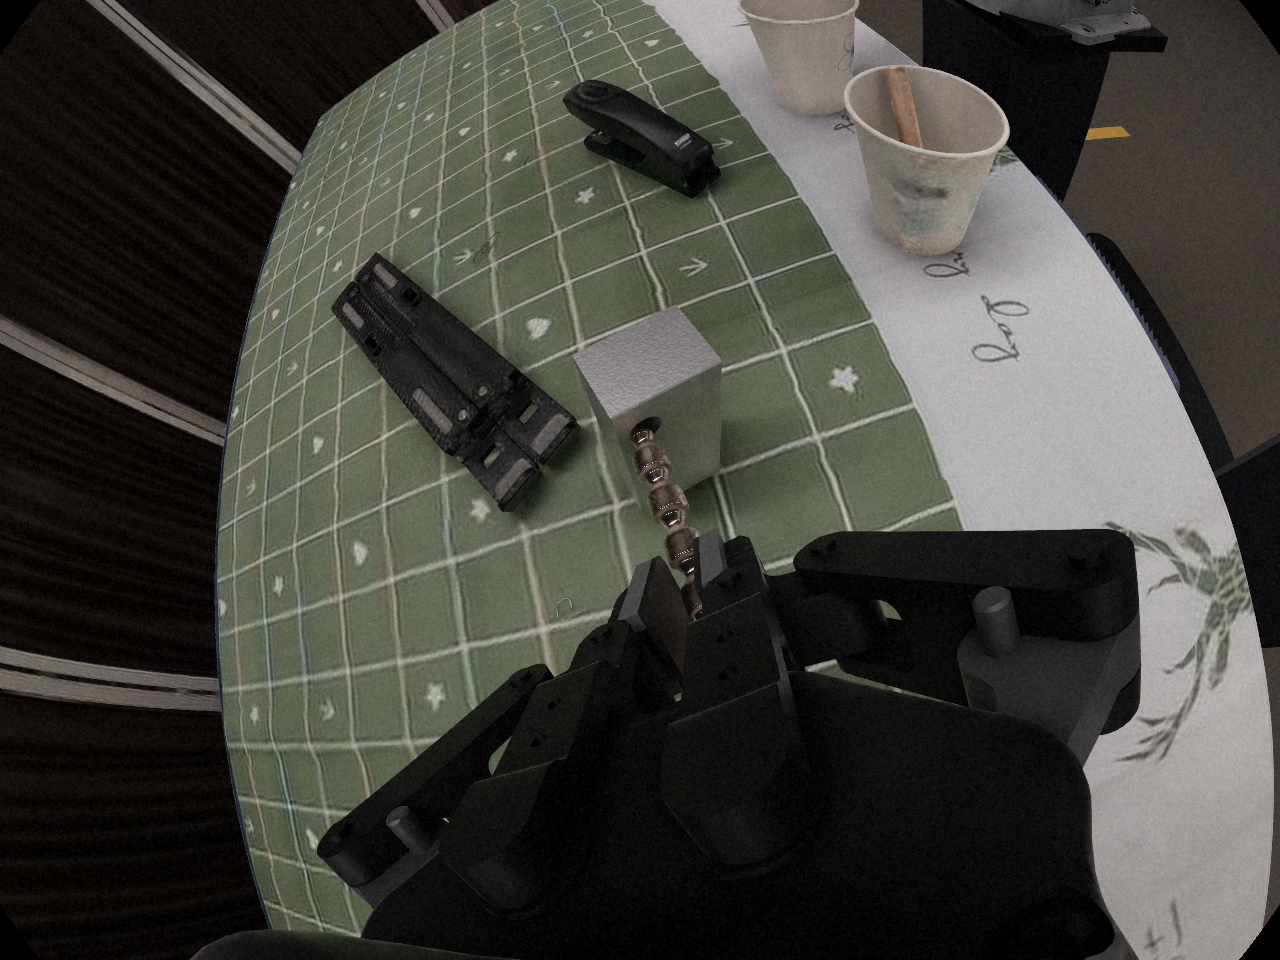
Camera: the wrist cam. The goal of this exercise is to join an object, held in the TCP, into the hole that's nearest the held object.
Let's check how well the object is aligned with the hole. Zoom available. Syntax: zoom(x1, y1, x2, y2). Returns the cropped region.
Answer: zoom(560, 370, 730, 540)
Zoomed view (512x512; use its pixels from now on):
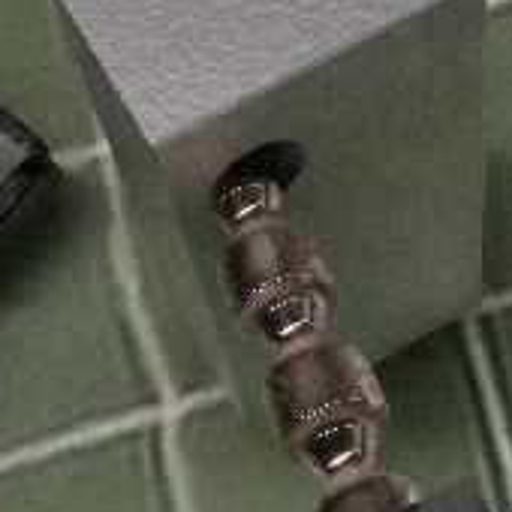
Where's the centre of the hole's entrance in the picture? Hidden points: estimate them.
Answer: (258, 178)
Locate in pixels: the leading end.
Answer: (244, 199)
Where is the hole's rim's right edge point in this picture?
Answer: (305, 148)
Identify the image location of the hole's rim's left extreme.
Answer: (210, 208)
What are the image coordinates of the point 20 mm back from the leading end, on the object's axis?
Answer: (300, 343)
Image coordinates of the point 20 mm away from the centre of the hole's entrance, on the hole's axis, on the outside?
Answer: (348, 319)
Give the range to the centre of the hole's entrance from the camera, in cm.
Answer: 17.6 cm
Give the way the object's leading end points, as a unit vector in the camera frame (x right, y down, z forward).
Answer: [-0.29, -0.79, 0.54]
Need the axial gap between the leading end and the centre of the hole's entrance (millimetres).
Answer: 1
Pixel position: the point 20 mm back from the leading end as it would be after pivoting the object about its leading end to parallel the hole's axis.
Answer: (334, 342)
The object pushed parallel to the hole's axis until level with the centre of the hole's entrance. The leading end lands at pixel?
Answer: (239, 190)
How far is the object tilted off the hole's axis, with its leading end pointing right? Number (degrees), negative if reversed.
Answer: 9
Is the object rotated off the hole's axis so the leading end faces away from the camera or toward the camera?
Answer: away
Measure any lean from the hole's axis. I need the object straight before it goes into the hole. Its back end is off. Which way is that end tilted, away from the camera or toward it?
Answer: Toward the camera.
